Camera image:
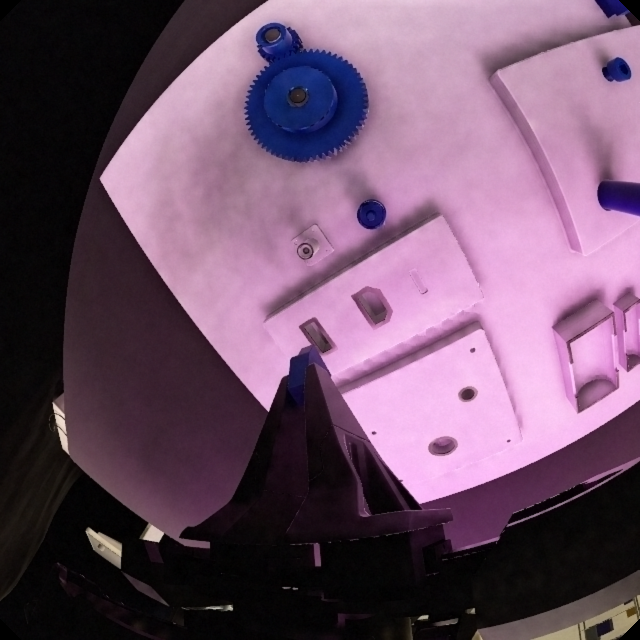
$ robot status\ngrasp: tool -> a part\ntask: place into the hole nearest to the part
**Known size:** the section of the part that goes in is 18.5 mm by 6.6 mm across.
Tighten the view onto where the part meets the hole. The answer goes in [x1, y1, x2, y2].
[260, 260, 390, 390]
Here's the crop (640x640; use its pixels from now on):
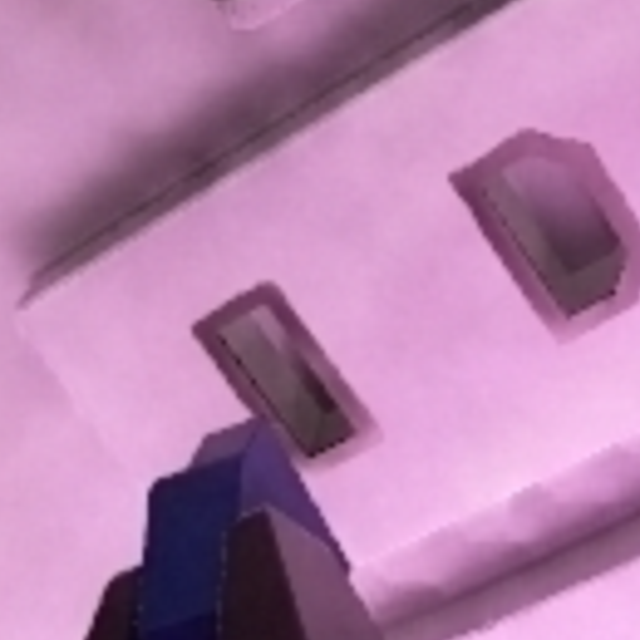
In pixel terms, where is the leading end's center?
(279, 502)
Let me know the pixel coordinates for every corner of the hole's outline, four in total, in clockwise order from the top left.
(214, 331), (265, 302), (359, 433), (308, 460)
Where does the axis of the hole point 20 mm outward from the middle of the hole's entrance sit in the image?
(249, 472)
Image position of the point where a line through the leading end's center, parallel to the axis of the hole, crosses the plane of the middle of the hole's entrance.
(337, 352)
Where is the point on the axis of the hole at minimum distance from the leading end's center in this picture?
(221, 536)
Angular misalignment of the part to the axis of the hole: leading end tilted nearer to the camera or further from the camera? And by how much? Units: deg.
further, 0.5 deg
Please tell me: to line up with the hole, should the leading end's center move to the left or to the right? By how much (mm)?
left, 4.0 mm
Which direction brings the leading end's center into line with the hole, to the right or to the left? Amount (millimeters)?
left, 4.0 mm
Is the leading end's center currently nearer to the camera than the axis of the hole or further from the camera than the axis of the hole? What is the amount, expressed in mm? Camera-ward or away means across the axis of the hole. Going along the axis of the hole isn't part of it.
nearer, 6.3 mm
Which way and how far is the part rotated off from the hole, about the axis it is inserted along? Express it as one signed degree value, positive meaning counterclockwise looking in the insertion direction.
-6.8°
